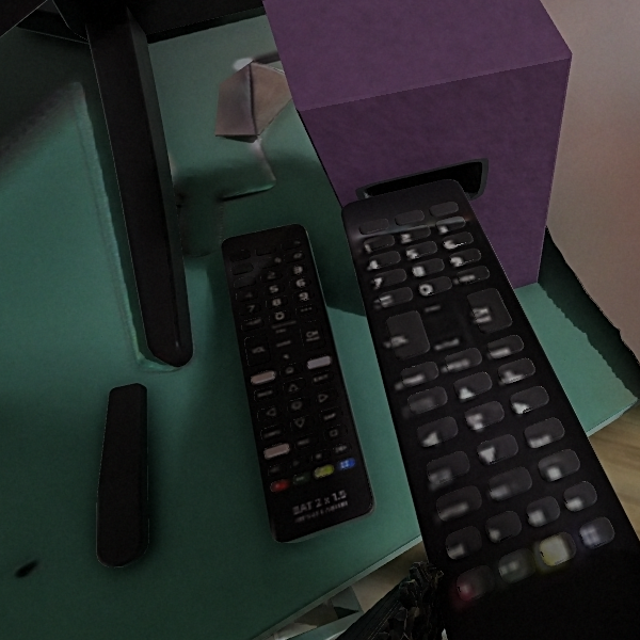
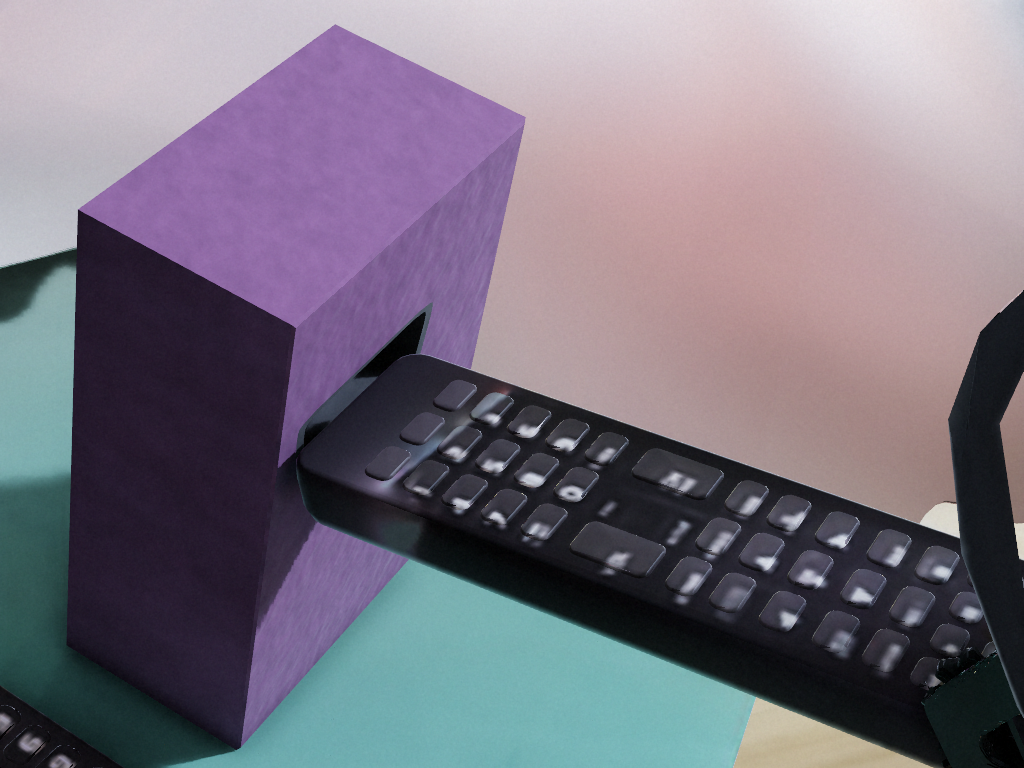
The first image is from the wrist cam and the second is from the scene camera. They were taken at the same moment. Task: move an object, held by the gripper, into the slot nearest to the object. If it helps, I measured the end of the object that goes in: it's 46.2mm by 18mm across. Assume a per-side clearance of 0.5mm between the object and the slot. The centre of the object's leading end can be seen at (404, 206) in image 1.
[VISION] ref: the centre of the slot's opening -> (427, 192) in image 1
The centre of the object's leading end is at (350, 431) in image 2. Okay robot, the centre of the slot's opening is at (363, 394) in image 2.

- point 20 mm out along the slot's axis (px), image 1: (442, 230)
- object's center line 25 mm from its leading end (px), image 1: (419, 247)
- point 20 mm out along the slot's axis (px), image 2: (441, 437)
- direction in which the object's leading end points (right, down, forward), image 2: [-0.86, -0.30, 0.41]
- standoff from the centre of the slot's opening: 3.8 mm
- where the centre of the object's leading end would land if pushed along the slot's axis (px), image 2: (335, 423)
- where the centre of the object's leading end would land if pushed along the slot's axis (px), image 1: (401, 199)
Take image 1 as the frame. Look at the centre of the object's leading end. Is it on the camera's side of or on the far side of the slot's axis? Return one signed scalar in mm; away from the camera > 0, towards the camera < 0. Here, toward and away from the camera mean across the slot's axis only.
-0.6
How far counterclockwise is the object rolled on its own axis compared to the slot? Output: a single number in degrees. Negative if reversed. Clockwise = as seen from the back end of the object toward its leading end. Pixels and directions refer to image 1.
1
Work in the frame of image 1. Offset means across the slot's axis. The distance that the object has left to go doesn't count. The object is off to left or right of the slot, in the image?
Left
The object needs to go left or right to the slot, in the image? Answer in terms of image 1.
Right
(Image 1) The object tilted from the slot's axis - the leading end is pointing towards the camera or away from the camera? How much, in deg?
12° away
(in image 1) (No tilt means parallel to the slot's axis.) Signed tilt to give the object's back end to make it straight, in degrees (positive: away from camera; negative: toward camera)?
+12°
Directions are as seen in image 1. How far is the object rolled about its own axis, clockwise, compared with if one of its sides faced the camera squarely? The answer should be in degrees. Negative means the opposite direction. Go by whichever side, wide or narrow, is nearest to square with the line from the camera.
3
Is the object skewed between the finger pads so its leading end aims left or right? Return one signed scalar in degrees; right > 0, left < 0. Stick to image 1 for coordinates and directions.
-21
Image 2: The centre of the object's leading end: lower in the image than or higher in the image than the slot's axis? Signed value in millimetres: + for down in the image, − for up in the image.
8.3
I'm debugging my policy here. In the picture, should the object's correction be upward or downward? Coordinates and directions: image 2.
Upward
